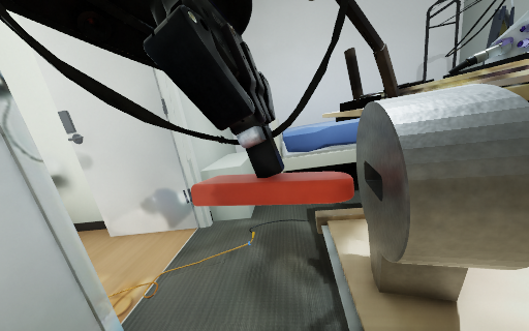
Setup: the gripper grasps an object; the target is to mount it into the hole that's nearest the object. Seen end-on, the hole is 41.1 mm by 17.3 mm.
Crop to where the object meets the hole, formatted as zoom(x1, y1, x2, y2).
zoom(130, 71, 390, 331)
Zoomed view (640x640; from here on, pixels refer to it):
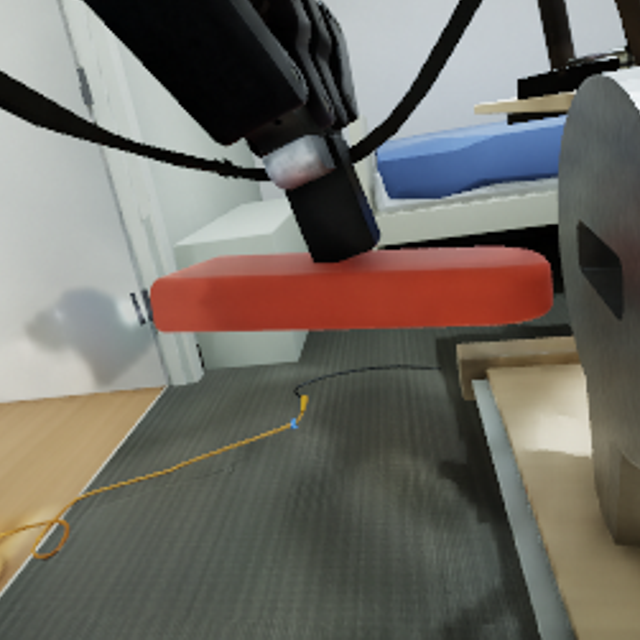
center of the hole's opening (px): [596, 264]
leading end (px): [549, 279]
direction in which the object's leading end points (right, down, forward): [0.95, -0.07, -0.30]
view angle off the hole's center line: 76°
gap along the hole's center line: 13 mm
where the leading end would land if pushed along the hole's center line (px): [601, 277]

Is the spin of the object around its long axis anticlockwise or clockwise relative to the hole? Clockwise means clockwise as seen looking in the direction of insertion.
anticlockwise

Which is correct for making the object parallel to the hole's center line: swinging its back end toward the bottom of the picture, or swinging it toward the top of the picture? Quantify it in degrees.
down, 1°

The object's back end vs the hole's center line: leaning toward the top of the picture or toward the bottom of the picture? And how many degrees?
up, 1°

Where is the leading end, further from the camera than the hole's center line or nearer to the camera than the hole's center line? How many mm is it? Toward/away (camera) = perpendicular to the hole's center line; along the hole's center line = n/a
Hard to tell from this view: somewhere between 8 mm nearer and 3 mm further. A closer look or another angle would help.
